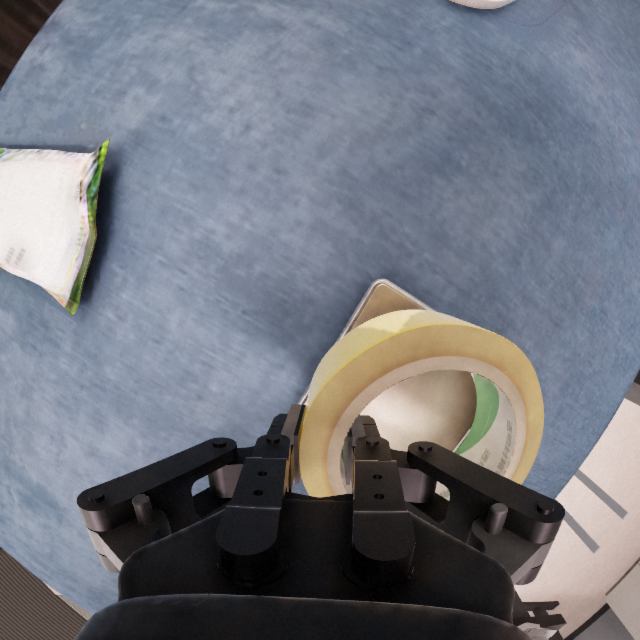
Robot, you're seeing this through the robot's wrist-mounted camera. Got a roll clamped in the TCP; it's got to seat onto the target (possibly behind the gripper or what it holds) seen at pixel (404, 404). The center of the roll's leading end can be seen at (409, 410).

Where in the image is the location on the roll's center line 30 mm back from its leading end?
(423, 437)

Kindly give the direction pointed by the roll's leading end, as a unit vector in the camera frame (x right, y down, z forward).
[0.04, -0.15, 0.99]

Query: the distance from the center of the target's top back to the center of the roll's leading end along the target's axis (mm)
9.3 mm

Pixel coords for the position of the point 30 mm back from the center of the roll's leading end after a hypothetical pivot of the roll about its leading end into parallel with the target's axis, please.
(427, 438)

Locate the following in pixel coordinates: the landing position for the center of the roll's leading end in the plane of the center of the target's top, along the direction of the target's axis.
(404, 403)

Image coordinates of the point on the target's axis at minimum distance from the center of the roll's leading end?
(408, 411)

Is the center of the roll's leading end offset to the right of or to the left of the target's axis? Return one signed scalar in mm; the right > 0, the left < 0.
0.5

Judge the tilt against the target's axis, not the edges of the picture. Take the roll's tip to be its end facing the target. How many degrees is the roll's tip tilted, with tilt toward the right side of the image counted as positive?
4°

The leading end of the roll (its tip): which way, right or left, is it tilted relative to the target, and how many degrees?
Right, 4°

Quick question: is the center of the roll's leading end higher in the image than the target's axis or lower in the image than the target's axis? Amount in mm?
Higher, 0.5 mm
